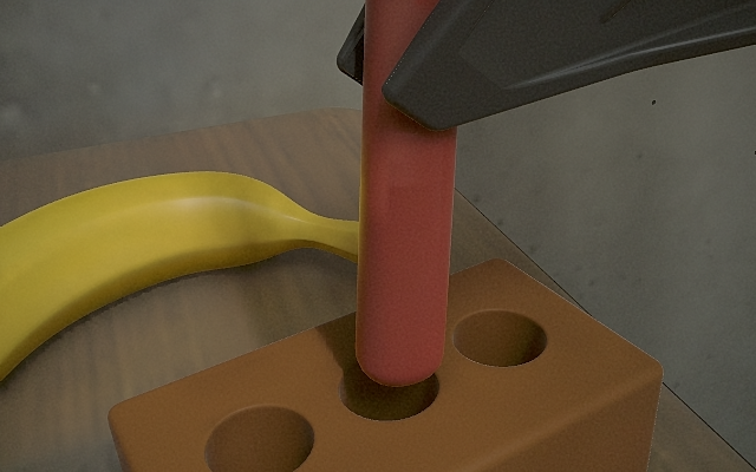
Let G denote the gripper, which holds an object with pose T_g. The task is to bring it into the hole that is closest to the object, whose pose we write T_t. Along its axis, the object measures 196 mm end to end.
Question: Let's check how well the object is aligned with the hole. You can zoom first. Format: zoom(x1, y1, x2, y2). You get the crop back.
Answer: zoom(90, 30, 510, 450)
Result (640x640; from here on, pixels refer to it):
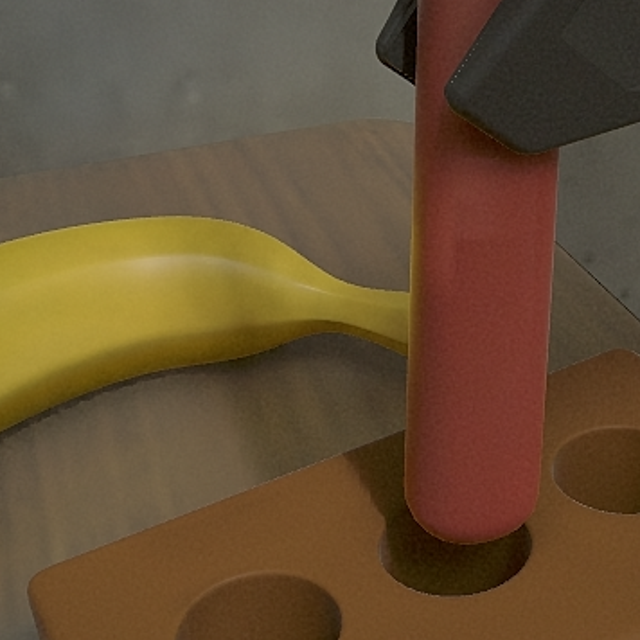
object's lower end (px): (469, 525)
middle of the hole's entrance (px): (454, 542)
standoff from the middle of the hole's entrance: 2 mm
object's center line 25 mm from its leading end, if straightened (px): (463, 361)
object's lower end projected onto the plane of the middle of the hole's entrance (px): (470, 538)
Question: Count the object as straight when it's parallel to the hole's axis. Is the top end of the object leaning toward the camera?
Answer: No
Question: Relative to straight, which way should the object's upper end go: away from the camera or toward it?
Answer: Its upper end should go toward the camera.
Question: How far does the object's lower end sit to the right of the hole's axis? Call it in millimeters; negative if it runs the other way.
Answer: +2
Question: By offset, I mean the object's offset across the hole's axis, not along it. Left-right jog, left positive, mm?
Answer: 2 mm
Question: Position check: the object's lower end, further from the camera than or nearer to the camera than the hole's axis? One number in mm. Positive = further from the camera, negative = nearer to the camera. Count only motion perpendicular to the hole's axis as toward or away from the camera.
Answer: +1
